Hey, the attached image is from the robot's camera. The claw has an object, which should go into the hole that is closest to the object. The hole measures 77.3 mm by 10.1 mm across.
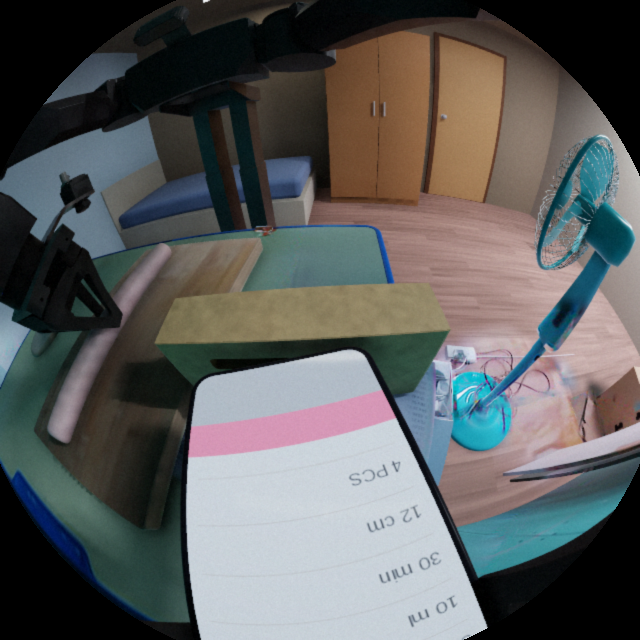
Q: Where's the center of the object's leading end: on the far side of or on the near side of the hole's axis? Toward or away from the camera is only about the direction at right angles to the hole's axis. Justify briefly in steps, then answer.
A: Leading end at (279, 365), hole at (282, 363)
Gap along the axis ≈ 9.5 mm
Pushed straight in, it lands at (280, 346)
Its miss has a component of 16.2 px to the near side
Scale that way ≈ 1.15 px/mm
Offset = 16.2 / 1.15 = 14.1 mm
Answer: near side

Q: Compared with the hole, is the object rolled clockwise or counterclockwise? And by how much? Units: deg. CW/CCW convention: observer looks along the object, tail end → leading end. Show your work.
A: Across its leading end, its midline runs from (206, 378) to (354, 349)
Matched to the hole, that would run from (206, 377) to (354, 349)
So it's rolled about 0°
Answer: 0°

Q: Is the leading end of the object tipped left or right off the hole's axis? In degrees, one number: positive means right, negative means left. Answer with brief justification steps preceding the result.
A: Leading end at (279, 365)
50 mm back along its center line: (297, 481)
If it were straight, that would be at (272, 488)
The difference has a component of 23.6 px right
At about 3.16 px/mm, that's 23.6 / 3.16 = 7.5 mm
Its tail end leans asin(7.5 / 50) = 9° that way, so its leading end points left
Answer: -9

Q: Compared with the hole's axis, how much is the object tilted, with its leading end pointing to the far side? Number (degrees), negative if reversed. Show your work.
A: If it were straight, the object would be seen about 60° from end-on
It's seen about 46° from end-on
Its tail end leans 60 - 46 = 14° to the near side, so its leading end points to the far side
Answer: 14

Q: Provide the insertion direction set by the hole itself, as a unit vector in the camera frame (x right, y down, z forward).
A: [-0.03, -0.75, 0.66]

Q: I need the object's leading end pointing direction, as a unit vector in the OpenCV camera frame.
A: [-0.21, -0.58, 0.79]
